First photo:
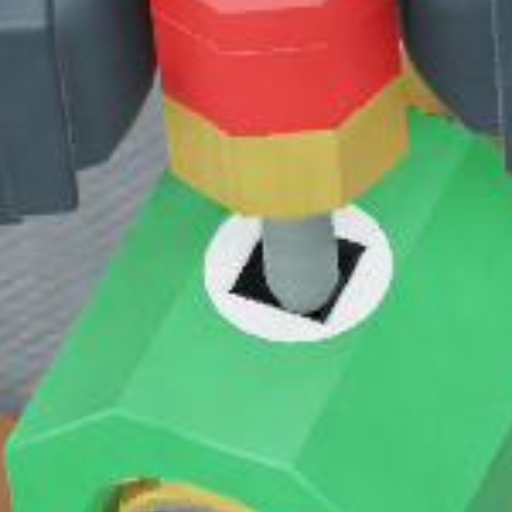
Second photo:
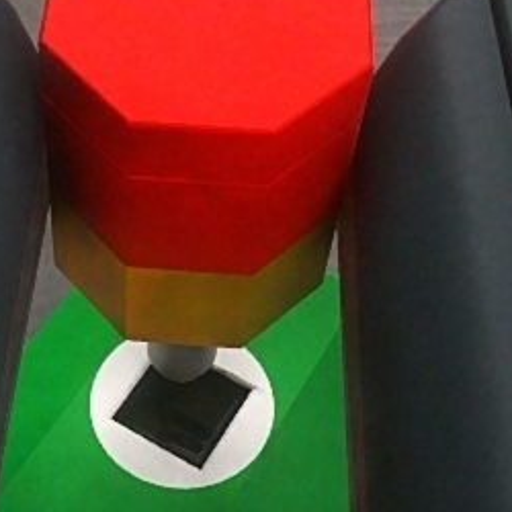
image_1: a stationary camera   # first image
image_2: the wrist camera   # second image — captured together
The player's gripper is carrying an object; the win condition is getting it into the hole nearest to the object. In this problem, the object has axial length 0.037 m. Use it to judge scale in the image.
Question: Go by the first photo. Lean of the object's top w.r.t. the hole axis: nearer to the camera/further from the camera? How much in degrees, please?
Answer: 5 degrees further

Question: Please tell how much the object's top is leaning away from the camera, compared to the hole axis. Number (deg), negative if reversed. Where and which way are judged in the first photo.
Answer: 5

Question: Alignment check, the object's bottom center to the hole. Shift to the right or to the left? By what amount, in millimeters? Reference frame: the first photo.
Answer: 0 mm

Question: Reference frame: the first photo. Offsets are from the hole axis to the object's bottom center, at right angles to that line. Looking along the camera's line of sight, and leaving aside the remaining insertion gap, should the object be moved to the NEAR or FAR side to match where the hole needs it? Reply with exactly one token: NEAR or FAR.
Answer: FAR

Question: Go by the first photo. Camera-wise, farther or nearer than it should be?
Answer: Nearer

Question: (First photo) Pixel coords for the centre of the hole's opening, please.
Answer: (297, 267)

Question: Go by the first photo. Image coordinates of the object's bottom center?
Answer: (304, 295)

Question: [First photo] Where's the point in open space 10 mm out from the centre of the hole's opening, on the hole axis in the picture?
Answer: (289, 178)

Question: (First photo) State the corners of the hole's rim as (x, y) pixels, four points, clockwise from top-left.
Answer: (274, 217), (361, 246), (320, 317), (233, 288)

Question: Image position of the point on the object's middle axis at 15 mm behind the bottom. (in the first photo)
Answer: (289, 147)

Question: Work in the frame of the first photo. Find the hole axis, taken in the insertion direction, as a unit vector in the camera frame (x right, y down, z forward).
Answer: [0.06, 0.63, 0.78]

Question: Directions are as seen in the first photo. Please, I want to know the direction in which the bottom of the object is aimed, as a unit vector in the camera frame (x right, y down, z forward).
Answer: [0.08, 0.69, 0.72]

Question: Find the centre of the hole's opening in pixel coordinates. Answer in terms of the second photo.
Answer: (182, 402)

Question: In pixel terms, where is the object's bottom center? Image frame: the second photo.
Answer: (180, 360)

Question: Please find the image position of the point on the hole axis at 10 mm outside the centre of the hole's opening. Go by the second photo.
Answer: (188, 321)

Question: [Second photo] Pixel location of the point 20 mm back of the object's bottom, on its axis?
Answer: (193, 201)

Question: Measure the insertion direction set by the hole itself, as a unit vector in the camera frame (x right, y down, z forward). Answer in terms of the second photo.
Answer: [-0.04, 0.70, 0.71]

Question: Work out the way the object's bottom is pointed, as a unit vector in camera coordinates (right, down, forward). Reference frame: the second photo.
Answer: [-0.04, 0.64, 0.77]

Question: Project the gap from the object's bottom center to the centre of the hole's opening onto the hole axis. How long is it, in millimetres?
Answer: 1 mm

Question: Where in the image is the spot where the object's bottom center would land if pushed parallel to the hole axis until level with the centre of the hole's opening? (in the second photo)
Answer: (180, 365)

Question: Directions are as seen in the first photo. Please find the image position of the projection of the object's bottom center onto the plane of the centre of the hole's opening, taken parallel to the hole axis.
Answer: (304, 301)

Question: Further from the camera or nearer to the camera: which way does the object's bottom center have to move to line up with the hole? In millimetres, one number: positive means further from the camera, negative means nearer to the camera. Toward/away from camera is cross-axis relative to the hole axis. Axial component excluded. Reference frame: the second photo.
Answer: -3

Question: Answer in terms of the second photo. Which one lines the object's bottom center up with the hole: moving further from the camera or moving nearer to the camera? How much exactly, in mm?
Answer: 3 mm nearer

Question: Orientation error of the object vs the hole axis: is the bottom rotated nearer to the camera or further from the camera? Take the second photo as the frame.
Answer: further

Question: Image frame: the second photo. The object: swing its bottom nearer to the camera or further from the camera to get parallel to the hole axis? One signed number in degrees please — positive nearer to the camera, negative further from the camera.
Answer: 5
